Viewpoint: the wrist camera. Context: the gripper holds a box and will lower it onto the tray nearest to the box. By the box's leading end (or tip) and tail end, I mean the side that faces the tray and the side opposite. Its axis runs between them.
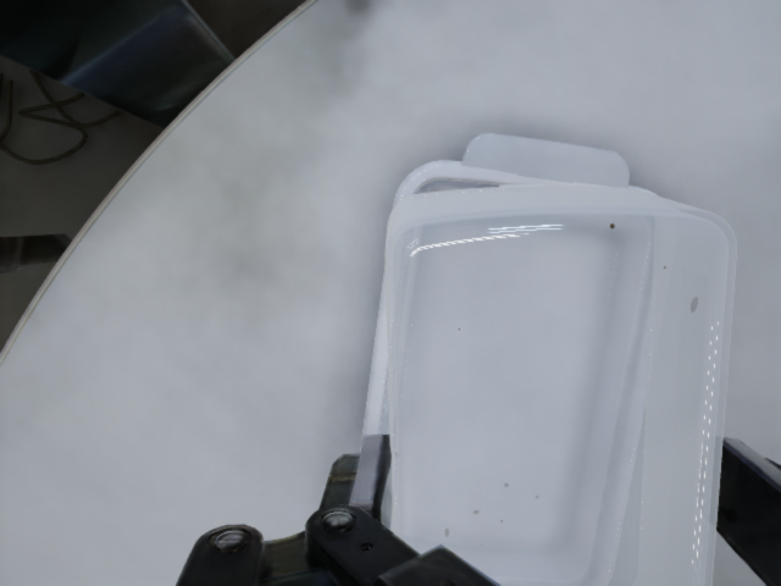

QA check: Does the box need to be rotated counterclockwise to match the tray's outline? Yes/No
No
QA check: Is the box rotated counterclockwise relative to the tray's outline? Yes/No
Yes
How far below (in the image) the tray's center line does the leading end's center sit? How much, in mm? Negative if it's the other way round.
-0.3
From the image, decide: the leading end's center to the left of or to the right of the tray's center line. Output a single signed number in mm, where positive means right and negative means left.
0.8
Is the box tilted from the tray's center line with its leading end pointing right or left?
Right
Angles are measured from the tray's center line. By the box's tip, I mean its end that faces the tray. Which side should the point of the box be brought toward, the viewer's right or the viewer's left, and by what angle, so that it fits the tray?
The viewer's left, 7°
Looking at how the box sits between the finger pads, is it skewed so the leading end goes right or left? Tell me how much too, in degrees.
2° right
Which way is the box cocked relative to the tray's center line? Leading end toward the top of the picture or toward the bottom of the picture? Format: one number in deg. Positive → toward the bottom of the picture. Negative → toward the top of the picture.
-3
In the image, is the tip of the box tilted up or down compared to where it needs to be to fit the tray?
up
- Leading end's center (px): (518, 405)
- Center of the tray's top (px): (509, 398)
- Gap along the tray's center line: 9.5 mm
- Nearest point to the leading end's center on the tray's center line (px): (516, 406)
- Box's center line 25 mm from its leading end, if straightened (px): (540, 432)
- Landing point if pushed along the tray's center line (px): (512, 397)
